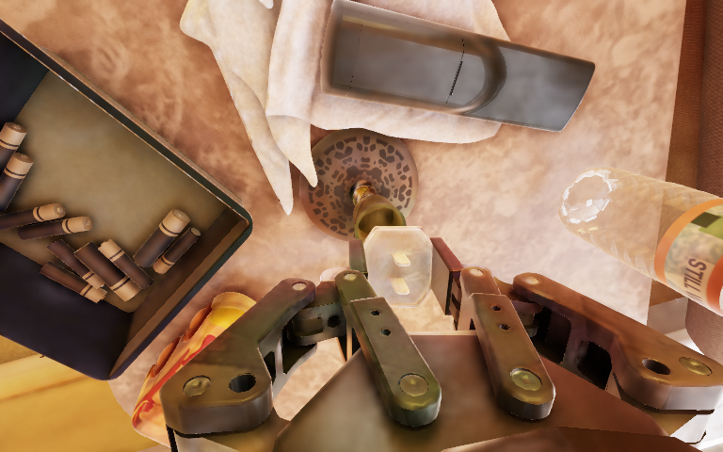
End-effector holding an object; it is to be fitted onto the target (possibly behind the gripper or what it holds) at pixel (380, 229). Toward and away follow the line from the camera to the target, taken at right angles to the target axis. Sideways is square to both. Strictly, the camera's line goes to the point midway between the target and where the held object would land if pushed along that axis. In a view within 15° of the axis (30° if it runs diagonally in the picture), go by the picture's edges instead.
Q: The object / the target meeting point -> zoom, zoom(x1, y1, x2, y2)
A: zoom(300, 180, 460, 340)
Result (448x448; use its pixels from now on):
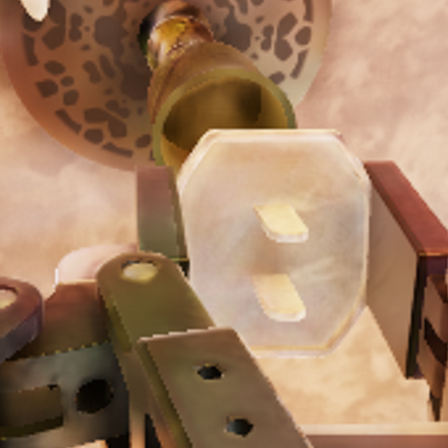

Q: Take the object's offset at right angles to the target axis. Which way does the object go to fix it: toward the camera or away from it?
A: Toward the camera, 6.6 mm.

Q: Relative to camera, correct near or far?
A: Near

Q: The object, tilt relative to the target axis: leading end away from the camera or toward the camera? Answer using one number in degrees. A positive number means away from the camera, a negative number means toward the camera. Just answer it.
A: 13

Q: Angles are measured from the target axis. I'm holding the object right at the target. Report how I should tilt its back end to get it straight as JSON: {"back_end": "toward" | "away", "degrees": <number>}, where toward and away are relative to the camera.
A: {"back_end": "away", "degrees": 13}

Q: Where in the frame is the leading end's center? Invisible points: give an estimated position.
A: [268, 241]

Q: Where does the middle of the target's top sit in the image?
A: [225, 138]

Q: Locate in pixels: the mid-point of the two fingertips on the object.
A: [260, 213]

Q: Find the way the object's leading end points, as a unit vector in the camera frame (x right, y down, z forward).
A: [-0.07, -0.17, 0.98]

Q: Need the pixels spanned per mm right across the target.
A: 5.0

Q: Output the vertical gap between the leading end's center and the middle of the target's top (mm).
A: 31.1 mm

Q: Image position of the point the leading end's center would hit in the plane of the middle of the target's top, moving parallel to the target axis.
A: [232, 167]

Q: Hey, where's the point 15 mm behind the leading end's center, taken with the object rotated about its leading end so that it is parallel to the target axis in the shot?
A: [290, 287]
